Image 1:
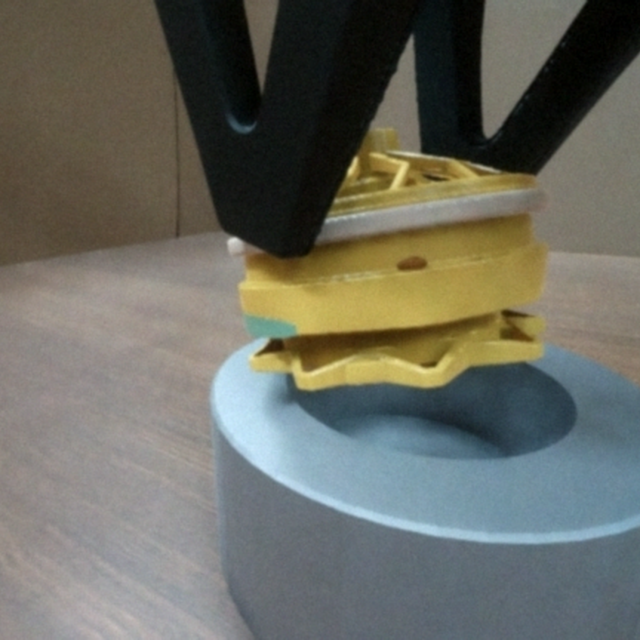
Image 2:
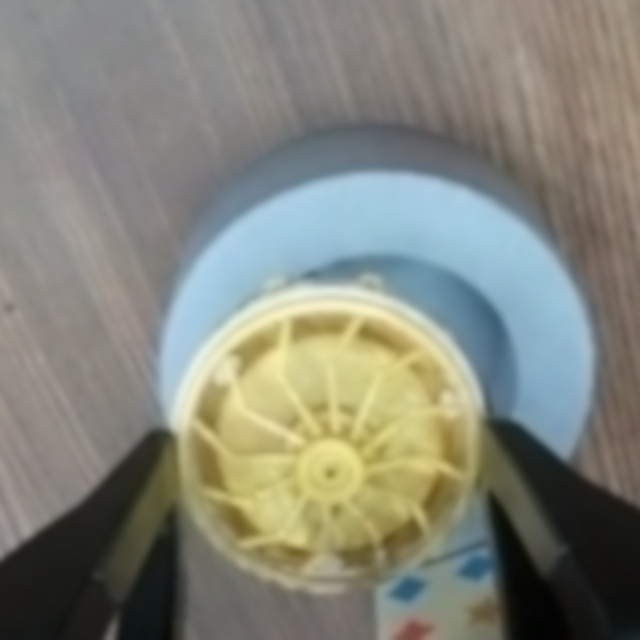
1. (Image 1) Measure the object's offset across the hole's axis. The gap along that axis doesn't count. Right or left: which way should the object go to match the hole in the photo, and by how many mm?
Right, 5.8 mm
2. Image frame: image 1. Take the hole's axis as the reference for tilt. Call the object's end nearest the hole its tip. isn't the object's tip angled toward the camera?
yes
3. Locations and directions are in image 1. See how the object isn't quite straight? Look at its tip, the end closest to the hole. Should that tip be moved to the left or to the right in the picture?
Left
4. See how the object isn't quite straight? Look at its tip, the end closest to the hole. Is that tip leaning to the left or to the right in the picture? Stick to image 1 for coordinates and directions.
Right
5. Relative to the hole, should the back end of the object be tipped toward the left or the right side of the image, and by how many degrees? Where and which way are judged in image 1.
Toward the right side, 10 degrees
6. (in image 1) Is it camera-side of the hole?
Yes.
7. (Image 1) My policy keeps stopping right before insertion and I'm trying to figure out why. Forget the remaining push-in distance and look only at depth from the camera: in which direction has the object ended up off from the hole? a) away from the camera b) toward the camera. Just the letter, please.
b
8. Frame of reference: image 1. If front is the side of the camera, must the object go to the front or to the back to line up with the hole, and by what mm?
To the back, 7.2 mm.
